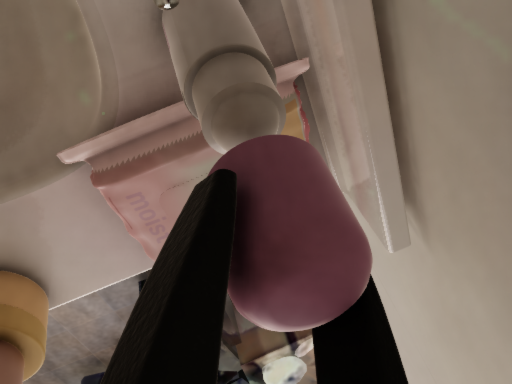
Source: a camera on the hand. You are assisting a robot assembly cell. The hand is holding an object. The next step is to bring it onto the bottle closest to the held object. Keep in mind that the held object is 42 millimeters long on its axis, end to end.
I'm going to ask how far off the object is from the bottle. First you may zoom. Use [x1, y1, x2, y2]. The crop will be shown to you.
[160, 50, 380, 270]
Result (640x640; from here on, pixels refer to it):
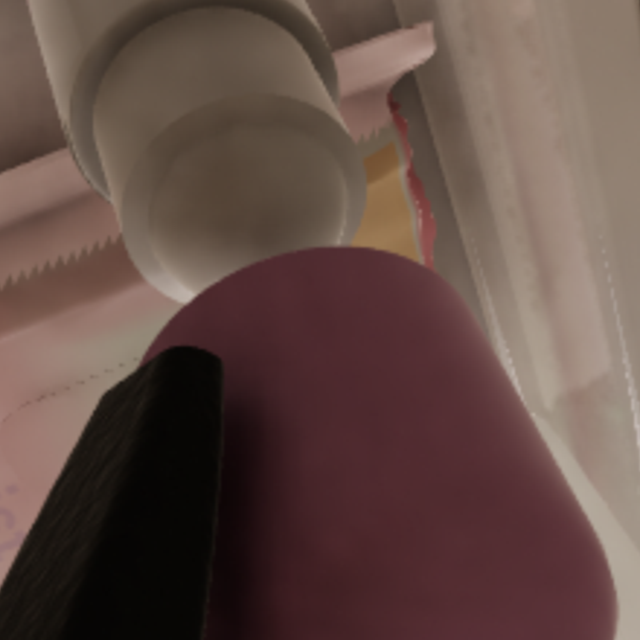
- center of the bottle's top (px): (267, 259)
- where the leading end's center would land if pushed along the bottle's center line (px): (246, 243)
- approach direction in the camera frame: [-0.23, -0.63, 0.74]
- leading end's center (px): (308, 401)
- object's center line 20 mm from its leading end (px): (364, 538)
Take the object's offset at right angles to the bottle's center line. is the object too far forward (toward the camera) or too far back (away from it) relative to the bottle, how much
too far forward, 3.2 mm
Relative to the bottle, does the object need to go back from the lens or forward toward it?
Back from the lens, 3.2 mm.
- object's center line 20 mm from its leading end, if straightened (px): (363, 540)
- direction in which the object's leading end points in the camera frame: [-0.24, -0.62, 0.75]
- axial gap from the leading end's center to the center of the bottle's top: 28.7 mm
